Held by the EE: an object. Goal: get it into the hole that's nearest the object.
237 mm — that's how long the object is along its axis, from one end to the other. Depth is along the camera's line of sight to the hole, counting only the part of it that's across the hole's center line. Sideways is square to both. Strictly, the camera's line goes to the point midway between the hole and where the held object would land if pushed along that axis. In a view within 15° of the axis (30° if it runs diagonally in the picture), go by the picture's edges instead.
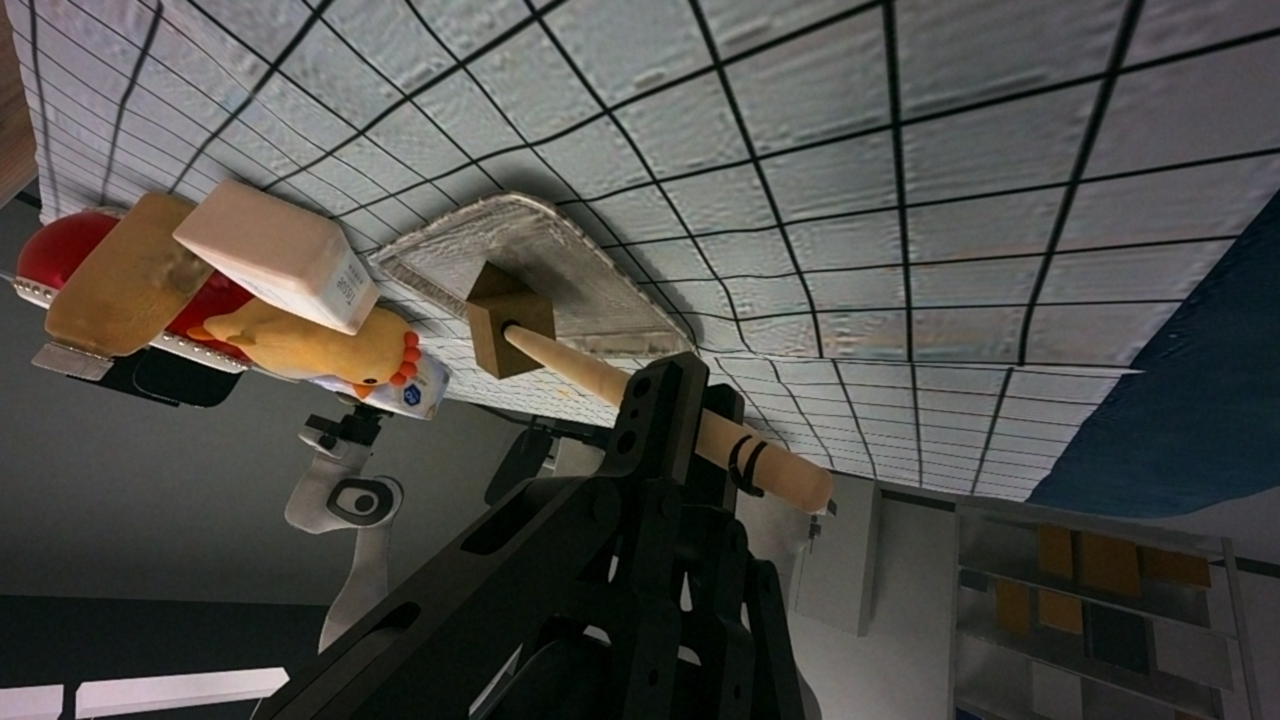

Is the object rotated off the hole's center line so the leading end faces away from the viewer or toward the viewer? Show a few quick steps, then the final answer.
Leading end at x=512, y=333
50 mm back along its center line: x=535, y=345
If it were straight, that would be at x=548, y=349
The difference has a component of 12.4 px toward the viewer
At about 1.51 px/mm, that's 12.4 / 1.51 = 8.2 mm
Its tail end leans asin(8.2 / 50) = 9° that way, so its leading end points away from the viewer
Answer: Away

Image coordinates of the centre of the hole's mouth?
x=511, y=329

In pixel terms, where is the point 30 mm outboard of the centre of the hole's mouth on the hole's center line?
x=531, y=338

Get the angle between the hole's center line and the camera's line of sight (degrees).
26

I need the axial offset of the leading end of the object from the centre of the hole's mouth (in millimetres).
4.0

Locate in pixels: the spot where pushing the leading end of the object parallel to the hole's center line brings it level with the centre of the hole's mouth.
x=510, y=332
